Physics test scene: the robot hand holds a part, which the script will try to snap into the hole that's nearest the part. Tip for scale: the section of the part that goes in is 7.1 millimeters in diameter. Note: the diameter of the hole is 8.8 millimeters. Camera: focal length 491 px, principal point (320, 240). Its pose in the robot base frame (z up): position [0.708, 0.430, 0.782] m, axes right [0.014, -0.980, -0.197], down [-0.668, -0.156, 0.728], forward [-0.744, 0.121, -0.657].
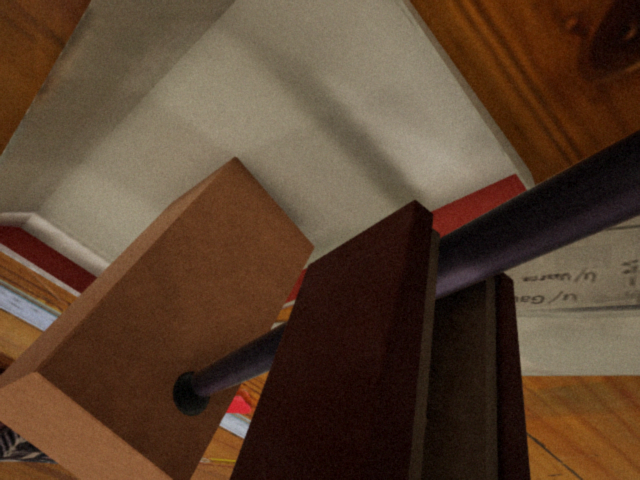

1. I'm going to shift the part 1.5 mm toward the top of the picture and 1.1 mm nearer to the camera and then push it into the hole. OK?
No. That move goes the wrong way. Tilt the part's rear end 4° toward the bottom of the picture and 7° further from the camera, pivoting on its leading end. Move the part 1.5 mm toward the bottom of the picture and 1.1 mm nearer to the camera. Then guide it straight in.
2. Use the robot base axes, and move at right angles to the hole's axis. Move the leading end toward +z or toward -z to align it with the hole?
+z
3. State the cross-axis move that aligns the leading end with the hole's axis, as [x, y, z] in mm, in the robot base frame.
[-0.1, -0.1, 1.9]
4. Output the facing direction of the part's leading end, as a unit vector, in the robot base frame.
[-0.78, 0.62, -0.02]
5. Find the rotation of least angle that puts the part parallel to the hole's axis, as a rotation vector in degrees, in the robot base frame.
[1, 1, -8]
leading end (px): (201, 383)
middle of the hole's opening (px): (192, 393)
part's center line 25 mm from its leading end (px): (257, 356)
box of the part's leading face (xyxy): [188, 369, 213, 397]
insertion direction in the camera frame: [-0.72, 0.35, 0.60]
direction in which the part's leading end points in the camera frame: [-0.62, 0.41, 0.67]
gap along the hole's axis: 3.0 mm
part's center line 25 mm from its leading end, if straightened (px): (270, 362)
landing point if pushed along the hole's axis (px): (194, 385)
